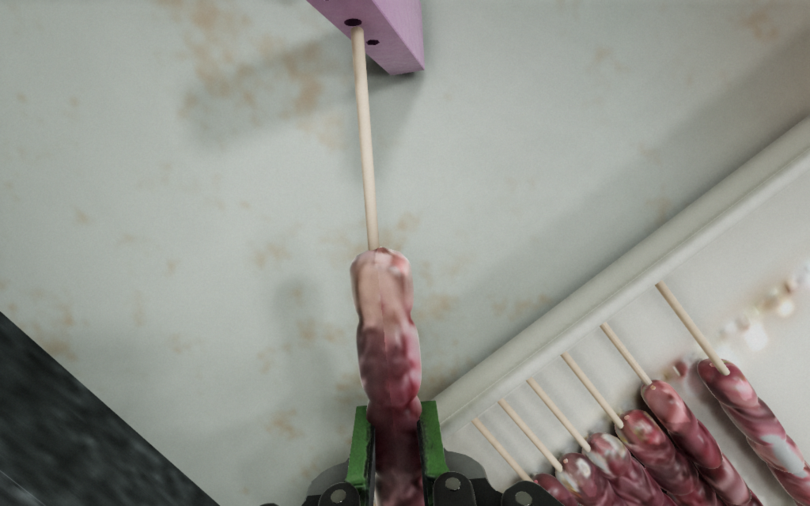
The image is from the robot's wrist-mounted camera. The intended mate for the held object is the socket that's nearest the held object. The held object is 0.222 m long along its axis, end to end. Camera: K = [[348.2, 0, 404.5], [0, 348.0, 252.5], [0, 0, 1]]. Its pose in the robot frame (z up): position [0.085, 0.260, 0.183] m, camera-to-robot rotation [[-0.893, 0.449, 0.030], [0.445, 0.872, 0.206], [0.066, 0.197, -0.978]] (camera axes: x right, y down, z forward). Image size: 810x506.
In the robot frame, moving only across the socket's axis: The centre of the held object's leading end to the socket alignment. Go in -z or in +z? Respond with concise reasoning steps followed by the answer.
Move right ≈ -1.0 mm, along [-0.93, 0.38, -0.03]
Move away from the camera ≈ -1.5 mm, along [0.03, -0.01, -1.00]
z: -1.0 × -0.03 + -1.5 × -1.0 = 1.5 mm
=> +z
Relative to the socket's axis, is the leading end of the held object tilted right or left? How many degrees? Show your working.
Leading end at x=356, y=28
50 mm back along its center line: x=371, y=185
If it were straight, that would be at x=371, y=185
The difference has a component of 0.8 px right
At about 2.85 px/mm, that's 0.8 / 2.85 = 0.3 mm
Its rear end leans asin(0.3 / 50) = 0° that way
=> 0 degrees
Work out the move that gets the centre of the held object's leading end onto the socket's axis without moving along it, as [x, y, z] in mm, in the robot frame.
[0.9, -0.4, 1.6]
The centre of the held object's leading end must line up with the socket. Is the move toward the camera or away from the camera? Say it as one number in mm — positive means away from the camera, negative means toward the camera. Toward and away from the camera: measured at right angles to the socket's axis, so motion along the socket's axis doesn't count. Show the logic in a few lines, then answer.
Leading end at x=356, y=28, socket at x=353, y=22
Gap along the axis ≈ 1.2 mm
Pushed straight in, it lands at x=356, y=24
Its miss has a component of 2.2 px away from the camera
Scale that way ≈ 1.41 px/mm
Offset = 2.2 / 1.41 = 1.6 mm
=> -1.6
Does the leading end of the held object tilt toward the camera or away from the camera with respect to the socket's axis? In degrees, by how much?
Away, 1 degree
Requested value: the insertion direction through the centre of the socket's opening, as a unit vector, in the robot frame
[-0.38, -0.93, 0.00]
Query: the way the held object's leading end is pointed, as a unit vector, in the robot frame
[-0.37, -0.93, -0.01]
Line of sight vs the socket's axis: 68 degrees
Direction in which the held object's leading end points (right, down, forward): [-0.08, -0.98, -0.19]
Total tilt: 1 degree
